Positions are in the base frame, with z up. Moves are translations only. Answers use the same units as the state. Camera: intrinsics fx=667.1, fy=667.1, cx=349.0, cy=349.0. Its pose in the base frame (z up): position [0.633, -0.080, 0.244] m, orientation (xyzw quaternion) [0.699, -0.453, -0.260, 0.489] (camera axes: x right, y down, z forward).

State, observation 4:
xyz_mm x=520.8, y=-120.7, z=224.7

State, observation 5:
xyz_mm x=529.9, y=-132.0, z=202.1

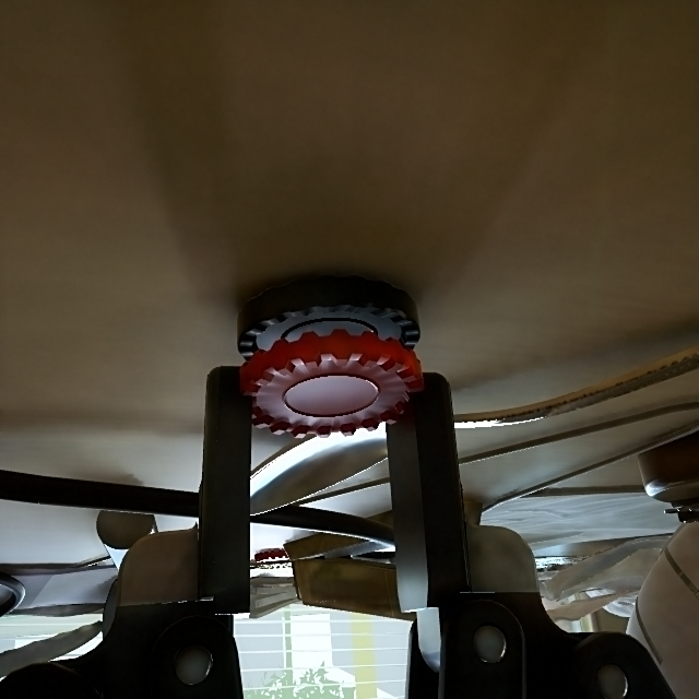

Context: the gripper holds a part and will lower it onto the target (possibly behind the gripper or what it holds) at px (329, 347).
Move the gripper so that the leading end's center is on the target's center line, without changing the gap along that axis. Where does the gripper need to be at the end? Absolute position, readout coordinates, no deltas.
x=531.6, y=-131.6, z=202.1
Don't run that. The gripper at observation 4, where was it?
x=520.8, y=-120.7, z=224.7
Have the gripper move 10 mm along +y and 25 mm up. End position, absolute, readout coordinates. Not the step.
x=529.9, y=-122.0, z=227.1
